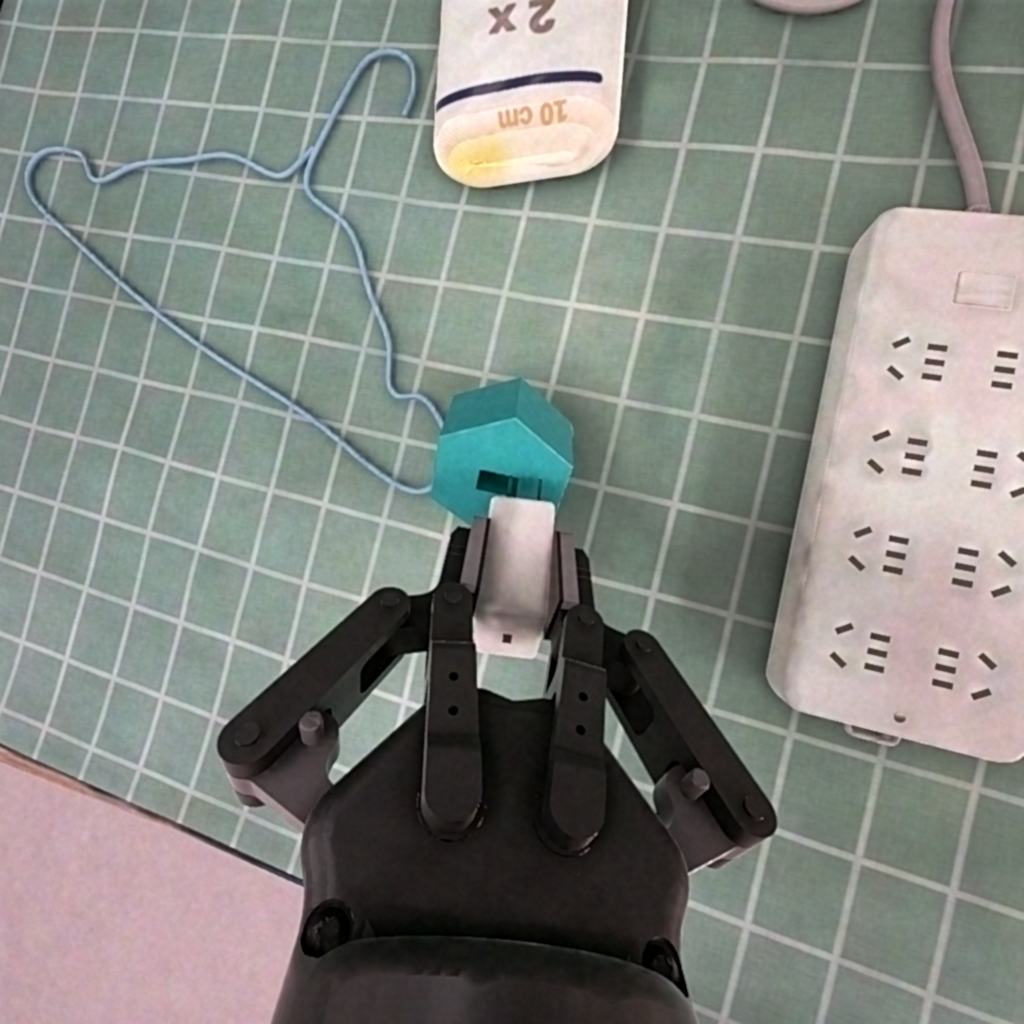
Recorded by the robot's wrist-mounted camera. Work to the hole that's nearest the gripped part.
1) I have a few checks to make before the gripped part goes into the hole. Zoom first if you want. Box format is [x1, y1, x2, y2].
[450, 420, 600, 570]
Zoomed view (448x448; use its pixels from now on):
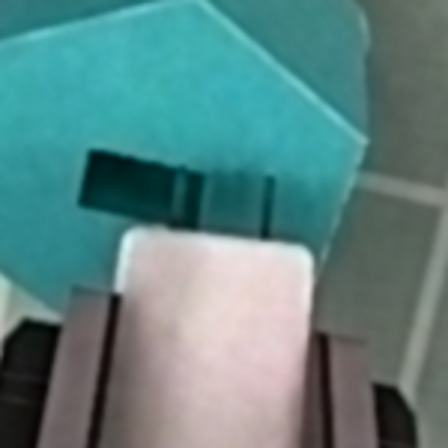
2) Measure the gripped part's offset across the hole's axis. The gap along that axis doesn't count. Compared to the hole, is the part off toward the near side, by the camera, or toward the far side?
Toward the near side, 4.8 mm.
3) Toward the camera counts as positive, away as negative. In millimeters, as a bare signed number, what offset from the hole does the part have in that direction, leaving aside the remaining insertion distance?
4.8
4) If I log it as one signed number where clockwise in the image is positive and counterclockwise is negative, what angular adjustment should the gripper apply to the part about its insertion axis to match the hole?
8°
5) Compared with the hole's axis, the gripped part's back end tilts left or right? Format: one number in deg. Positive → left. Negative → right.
1
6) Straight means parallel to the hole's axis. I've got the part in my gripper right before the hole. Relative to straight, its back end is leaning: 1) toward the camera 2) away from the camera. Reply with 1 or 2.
2
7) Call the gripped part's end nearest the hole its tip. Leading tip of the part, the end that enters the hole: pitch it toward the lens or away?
Away
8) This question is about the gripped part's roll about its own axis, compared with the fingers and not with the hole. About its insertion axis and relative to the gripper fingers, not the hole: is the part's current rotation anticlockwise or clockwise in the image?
anticlockwise
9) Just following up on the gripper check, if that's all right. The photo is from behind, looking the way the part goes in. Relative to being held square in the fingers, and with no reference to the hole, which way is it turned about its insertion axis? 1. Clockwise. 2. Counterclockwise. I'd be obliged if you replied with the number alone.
2
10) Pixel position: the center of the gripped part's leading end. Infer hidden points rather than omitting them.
[225, 183]
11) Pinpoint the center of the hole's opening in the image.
[145, 191]
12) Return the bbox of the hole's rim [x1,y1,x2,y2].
[76, 146, 216, 233]
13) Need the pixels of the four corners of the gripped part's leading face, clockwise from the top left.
[177, 163], [276, 174], [271, 202], [175, 191]
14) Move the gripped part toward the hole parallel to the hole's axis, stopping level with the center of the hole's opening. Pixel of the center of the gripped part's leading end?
[225, 174]
